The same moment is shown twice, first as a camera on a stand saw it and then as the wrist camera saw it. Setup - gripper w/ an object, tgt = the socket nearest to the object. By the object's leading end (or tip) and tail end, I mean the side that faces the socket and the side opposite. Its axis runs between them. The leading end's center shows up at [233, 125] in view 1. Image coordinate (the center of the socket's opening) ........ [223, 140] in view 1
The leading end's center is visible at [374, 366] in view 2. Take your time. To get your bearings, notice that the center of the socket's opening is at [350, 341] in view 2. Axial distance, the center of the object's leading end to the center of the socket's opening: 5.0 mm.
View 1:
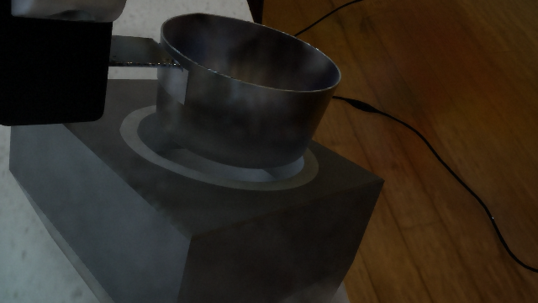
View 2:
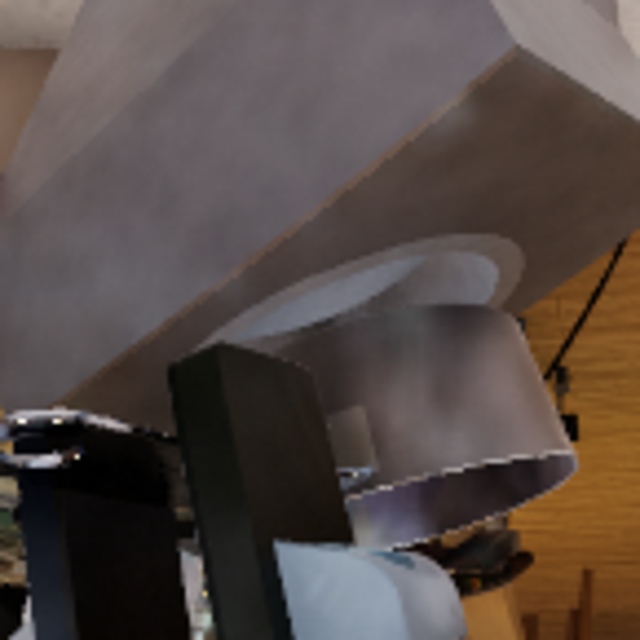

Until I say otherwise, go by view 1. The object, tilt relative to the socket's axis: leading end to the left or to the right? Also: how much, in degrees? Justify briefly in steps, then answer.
Leading end at [233, 125]
20 mm back along its center line: [247, 70]
If it were straight, that would be at [247, 67]
The difference has a component of 1.2 px to the right
At about 3.19 px/mm, that's 1.2 / 3.19 = 0.4 mm
Its tail end leans asin(0.4 / 20) = 1° that way, so its leading end points to the left
Answer: left, 1°
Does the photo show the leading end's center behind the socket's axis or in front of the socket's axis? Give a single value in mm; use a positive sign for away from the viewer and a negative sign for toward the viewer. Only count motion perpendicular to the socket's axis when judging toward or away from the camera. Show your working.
View 1: leading end at [233, 125], socket at [223, 140]
View 2: leading end at [374, 366], socket at [350, 341]
Let g be the gap along the axis, d the offset away from view 1's camera, and s the offset to the right in view 1
s ≈ 2.2 mm
In view 1 it looks 5.7 mm out along the axis: 0.93 g + 0.37 d = 5.7
In view 2 it looks 2.1 mm across the axis (right is positive): 0.96 d - 0.27 s = 2.1
Solving: g = 5.0 mm, d = 2.8 mm
Answer: +2.8
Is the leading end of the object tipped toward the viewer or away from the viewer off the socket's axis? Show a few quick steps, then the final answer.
If it were straight, the object would be seen about 71° from end-on
It's seen about 62° from end-on
Its tail end leans 71 - 62 = 9° toward the viewer, so its leading end points away from the viewer
Answer: away
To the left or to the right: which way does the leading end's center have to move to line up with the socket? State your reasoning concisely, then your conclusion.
Leading end at [233, 125], socket at [223, 140]
Gap along the axis ≈ 5.0 mm
Pushed straight in, it lands at [230, 139]
Its miss has a component of 6.6 px to the right
Scale that way ≈ 3.0 px/mm
Offset = 6.6 / 3.0 = 2.2 mm
Answer: left
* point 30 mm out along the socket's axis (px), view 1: [243, 52]
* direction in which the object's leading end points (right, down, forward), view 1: [-0.26, 0.83, 0.50]
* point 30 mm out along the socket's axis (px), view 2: [418, 498]
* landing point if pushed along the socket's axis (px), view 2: [364, 341]
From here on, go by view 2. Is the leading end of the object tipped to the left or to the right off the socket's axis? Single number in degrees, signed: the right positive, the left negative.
+9
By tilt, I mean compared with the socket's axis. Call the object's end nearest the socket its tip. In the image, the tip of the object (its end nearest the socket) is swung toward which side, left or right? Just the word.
right
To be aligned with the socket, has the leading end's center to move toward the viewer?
yes
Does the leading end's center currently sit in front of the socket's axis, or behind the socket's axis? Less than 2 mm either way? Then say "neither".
behind
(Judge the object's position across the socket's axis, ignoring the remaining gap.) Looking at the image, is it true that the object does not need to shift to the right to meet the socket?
Yes
